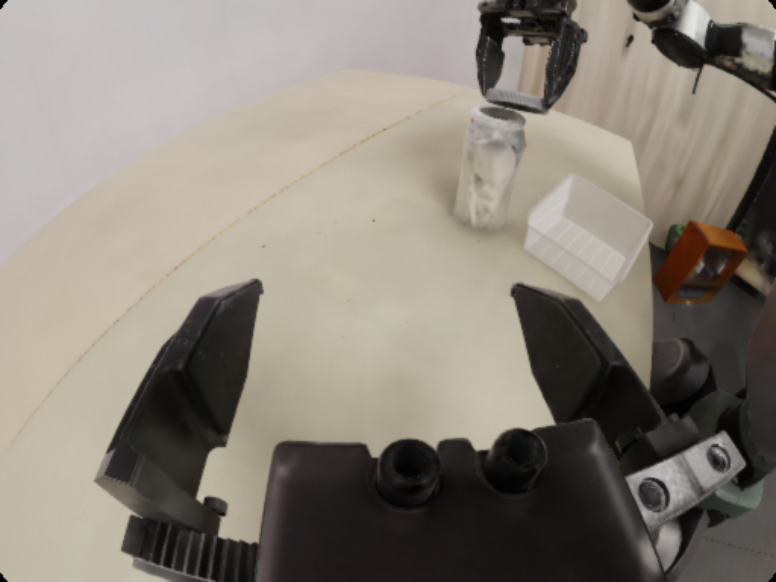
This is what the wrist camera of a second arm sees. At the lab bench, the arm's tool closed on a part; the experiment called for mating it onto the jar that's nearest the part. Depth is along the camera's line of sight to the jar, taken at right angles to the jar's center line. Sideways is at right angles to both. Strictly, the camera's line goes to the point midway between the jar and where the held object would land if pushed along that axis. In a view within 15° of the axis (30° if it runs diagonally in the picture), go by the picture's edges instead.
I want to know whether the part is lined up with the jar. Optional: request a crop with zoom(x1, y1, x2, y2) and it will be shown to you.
zoom(400, 40, 560, 200)
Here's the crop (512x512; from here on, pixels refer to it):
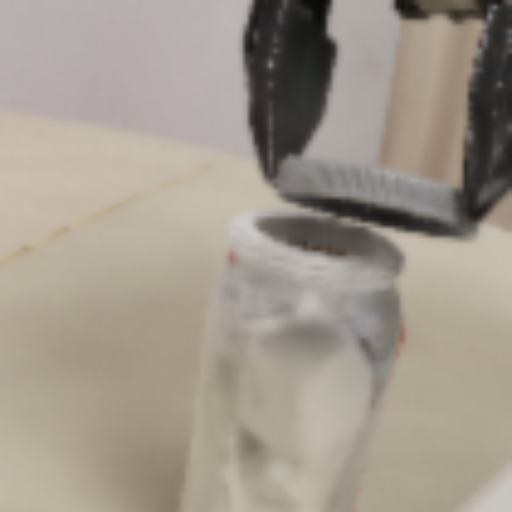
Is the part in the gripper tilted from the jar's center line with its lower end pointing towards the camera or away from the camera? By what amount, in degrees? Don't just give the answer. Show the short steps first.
If it were straight, the part would be seen about 76° from end-on
It's seen about 96° from end-on
Its tail end leans 96 - 76 = 20° away from the camera, so its lower end points towards the camera
Answer: Towards, 20°
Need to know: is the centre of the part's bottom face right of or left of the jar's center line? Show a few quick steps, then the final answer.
Lower end at (376, 216), jar at (319, 233)
Gap along the axis ≈ 10.5 mm
Pushed straight on, it lands at (369, 254)
Its miss has a component of 52.4 px right
Scale that way ≈ 3.98 px/mm
Offset = 52.4 / 3.98 = 13.2 mm
Answer: Right
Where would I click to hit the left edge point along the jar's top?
(235, 216)
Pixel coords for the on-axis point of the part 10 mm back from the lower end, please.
(382, 178)
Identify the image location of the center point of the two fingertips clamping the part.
(372, 201)
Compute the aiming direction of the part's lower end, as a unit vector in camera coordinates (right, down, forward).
[-0.11, 0.87, 0.49]
